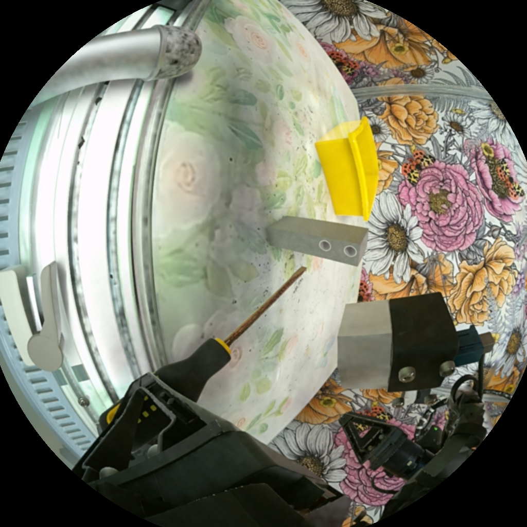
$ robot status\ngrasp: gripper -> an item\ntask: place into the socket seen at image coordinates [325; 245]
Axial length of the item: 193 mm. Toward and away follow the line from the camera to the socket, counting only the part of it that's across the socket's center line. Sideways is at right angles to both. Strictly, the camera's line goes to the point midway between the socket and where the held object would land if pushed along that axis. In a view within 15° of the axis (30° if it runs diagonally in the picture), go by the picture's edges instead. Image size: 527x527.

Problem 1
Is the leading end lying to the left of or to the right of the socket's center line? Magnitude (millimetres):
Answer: 0.5 mm left
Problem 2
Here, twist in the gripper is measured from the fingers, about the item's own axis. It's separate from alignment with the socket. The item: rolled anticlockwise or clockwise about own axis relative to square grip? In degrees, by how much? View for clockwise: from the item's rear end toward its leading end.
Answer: Can't tell exactly from this view: somewhere between 51° clockwise and 5° clockwise. I'd look again from closer, or from another side.
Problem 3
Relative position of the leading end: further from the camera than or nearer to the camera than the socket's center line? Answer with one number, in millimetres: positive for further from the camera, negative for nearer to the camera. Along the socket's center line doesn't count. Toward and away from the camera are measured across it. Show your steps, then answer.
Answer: Leading end at (304, 267), socket at (325, 245)
Gap along the axis ≈ 32.8 mm
Pushed straight in, it lands at (319, 250)
Its miss has a component of 7.6 px further from the camera
Scale that way ≈ 0.81 px/mm
Offset = 7.6 / 0.81 = 9.4 mm
Final answer: 9.4
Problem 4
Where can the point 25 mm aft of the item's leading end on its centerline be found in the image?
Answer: (289, 282)
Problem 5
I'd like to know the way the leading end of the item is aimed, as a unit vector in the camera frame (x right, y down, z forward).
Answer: [0.62, -0.48, 0.62]
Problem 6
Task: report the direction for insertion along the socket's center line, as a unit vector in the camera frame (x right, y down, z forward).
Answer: [0.61, -0.49, 0.62]
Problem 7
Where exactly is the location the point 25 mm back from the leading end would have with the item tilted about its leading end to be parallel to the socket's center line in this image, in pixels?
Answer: (289, 282)
